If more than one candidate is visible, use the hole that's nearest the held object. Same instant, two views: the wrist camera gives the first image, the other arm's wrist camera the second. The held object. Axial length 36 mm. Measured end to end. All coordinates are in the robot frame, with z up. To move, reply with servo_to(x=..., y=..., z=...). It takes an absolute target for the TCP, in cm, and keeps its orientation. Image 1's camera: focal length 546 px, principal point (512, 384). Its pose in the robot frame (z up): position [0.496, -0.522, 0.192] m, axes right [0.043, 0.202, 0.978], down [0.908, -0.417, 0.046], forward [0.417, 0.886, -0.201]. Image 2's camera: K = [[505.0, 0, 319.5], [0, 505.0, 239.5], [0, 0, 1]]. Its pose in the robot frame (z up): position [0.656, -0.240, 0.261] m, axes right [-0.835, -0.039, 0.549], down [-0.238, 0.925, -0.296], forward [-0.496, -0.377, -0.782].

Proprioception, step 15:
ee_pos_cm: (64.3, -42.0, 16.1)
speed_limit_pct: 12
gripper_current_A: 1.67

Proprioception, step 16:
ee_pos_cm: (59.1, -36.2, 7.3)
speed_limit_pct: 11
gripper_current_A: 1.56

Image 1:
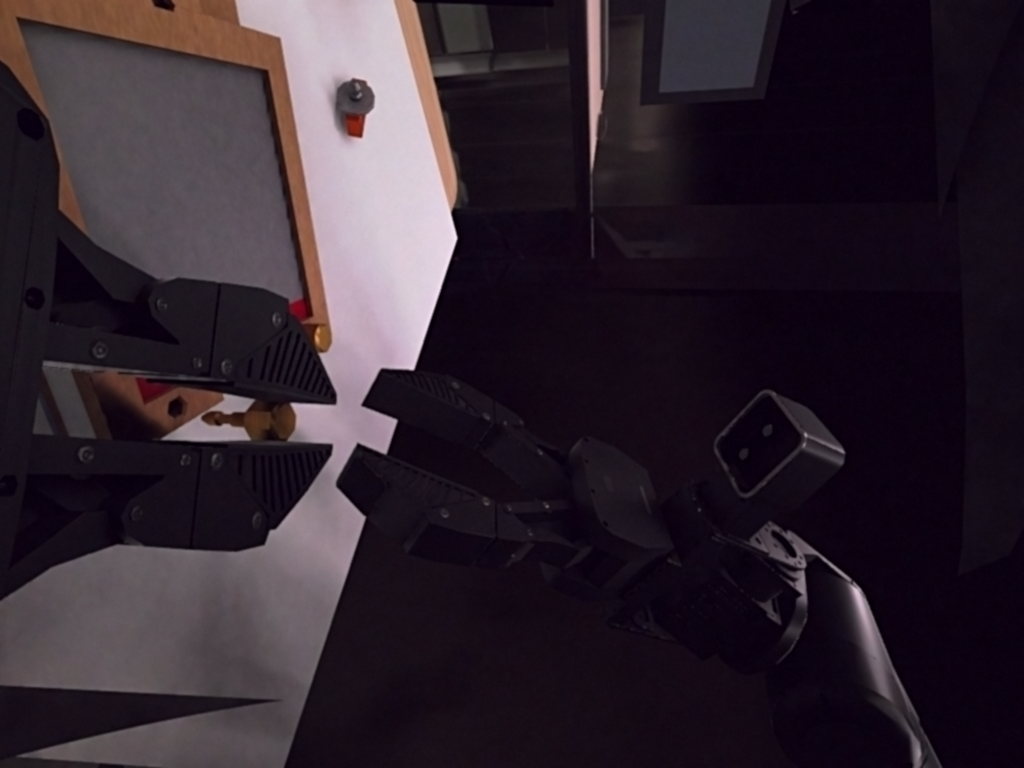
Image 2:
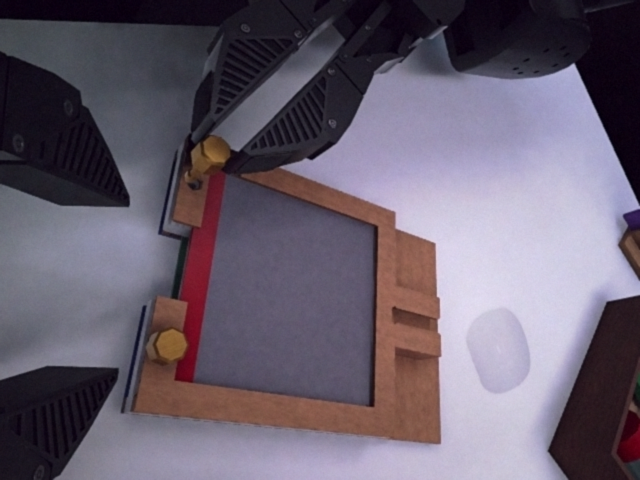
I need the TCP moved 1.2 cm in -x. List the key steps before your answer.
Now at (59.1, -36.2, 7.3)
Move by (-1.2, 0.0, 0.0)
x: 59.1 - 1.2 = 57.9
y: -36.2 + 0.0 = -36.2
z: 7.3 + 0.0 = 7.3
So: servo_to(x=57.9, y=-36.2, z=7.3)
